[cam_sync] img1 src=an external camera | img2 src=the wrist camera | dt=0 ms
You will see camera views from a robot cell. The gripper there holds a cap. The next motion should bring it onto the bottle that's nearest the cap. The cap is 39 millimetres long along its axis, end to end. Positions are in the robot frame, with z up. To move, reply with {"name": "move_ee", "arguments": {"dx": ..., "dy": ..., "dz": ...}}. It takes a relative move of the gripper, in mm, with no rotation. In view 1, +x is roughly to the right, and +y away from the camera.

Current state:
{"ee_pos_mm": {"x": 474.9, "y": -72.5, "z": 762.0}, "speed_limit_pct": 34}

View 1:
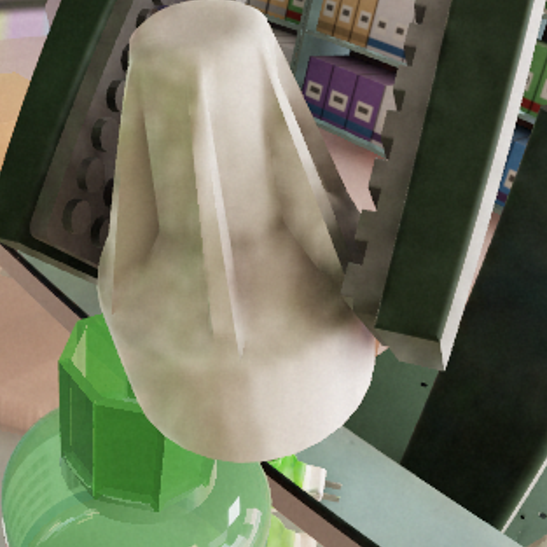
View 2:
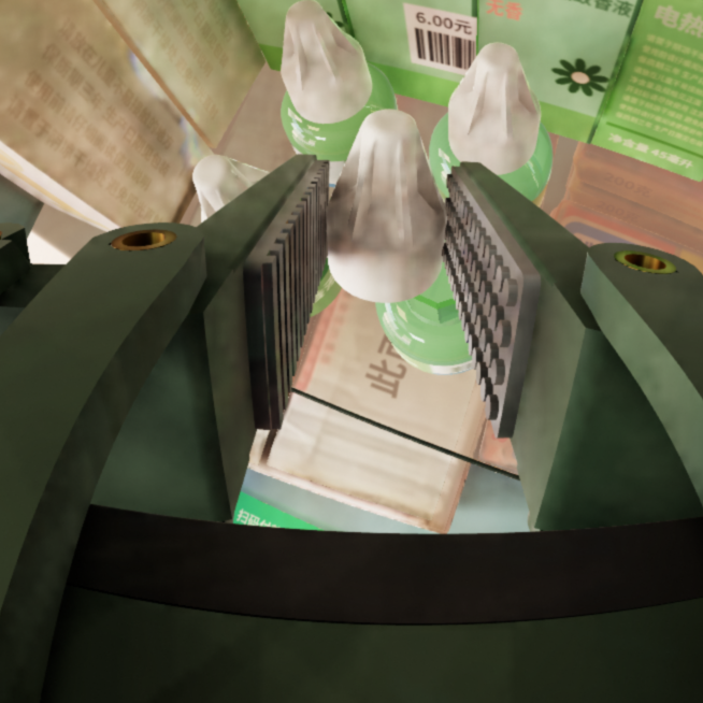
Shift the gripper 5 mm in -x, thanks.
{"name": "move_ee", "arguments": {"dx": -5.0, "dy": 0.0, "dz": 0.0}}
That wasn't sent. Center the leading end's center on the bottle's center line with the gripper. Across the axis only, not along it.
{"name": "move_ee", "arguments": {"dx": -12.4, "dy": 3.4, "dz": 0.0}}
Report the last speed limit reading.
34%
